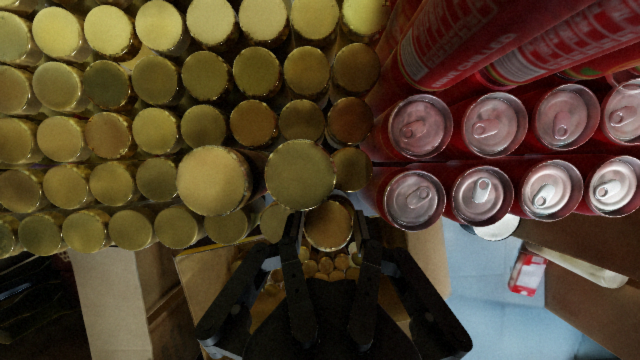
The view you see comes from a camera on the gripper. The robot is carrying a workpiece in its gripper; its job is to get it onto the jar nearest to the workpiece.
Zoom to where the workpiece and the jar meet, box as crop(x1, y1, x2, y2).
crop(270, 180, 370, 280)
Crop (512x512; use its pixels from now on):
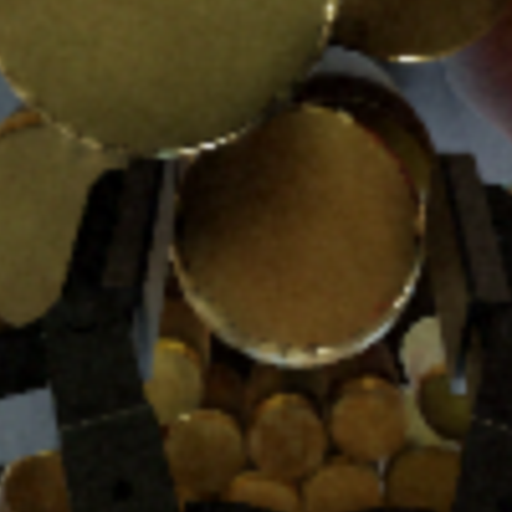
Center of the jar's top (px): (341, 206)
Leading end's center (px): (296, 233)
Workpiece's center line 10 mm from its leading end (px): (298, 222)
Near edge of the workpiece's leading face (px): (267, 116)
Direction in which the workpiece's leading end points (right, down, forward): [0.00, 0.42, 0.91]
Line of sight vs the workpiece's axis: 11 deg
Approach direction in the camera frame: [0.00, -0.10, 1.00]
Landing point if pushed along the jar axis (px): (294, 212)
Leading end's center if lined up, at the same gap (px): (347, 226)

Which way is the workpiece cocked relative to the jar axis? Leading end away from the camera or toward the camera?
Away
